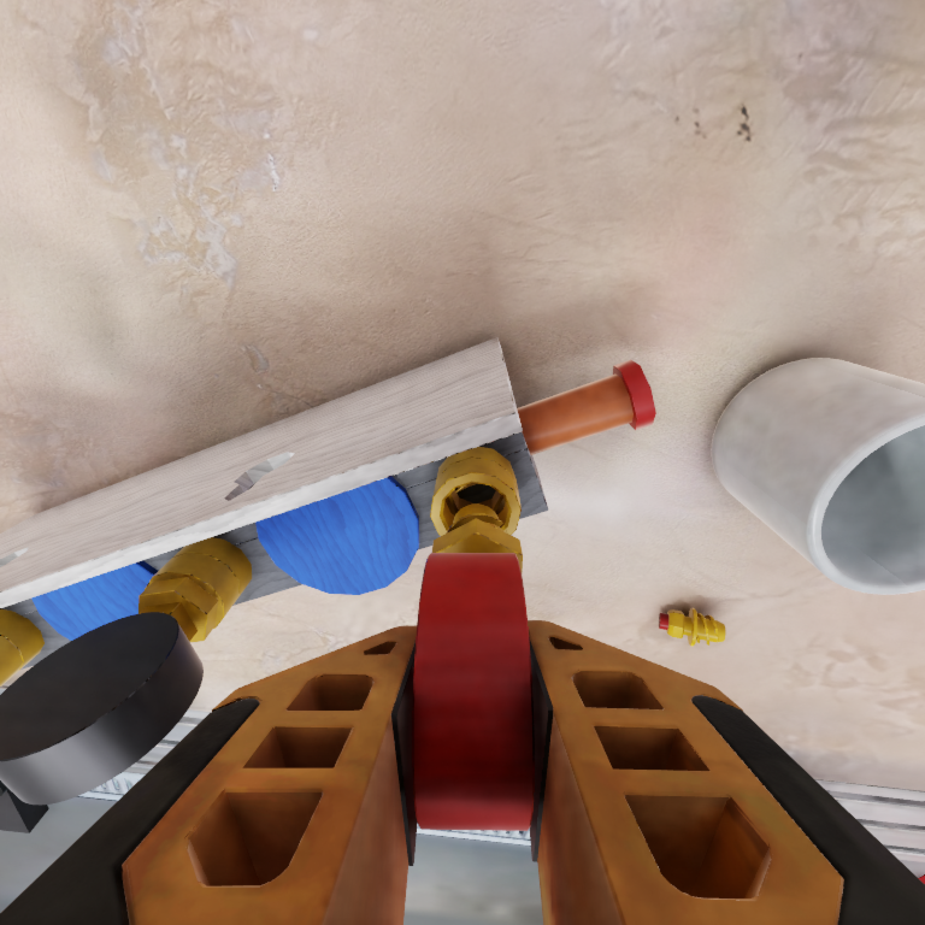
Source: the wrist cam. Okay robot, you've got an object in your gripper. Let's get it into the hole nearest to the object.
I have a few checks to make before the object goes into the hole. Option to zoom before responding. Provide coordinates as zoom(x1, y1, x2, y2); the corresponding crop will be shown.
zoom(380, 470, 580, 670)
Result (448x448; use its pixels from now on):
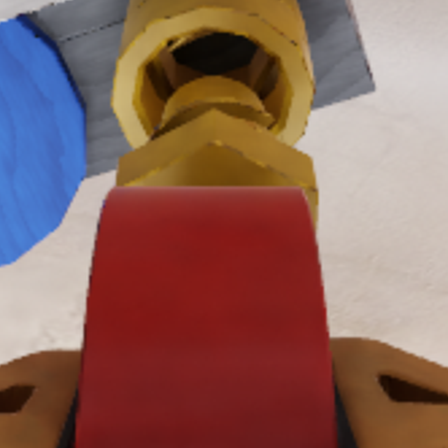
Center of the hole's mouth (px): x=212, y=98
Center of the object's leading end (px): x=214, y=115
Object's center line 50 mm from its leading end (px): x=217, y=374
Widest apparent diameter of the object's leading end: 99 px
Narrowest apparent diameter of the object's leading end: 85 px
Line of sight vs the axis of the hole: 31°
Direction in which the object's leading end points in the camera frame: [0.02, -0.39, 0.92]
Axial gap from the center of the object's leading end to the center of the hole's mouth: 0.2 mm
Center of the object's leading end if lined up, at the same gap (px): x=212, y=98
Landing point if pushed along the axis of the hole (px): x=214, y=114
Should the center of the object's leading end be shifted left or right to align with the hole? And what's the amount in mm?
Left, 0.3 mm
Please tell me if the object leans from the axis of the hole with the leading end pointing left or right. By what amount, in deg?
Left, 1°
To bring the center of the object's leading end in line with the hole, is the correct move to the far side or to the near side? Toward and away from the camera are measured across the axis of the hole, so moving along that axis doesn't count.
Near side
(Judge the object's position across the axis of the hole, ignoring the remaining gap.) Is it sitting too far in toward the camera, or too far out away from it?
Too far out away from it
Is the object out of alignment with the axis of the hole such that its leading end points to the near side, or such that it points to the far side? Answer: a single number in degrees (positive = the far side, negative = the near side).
1
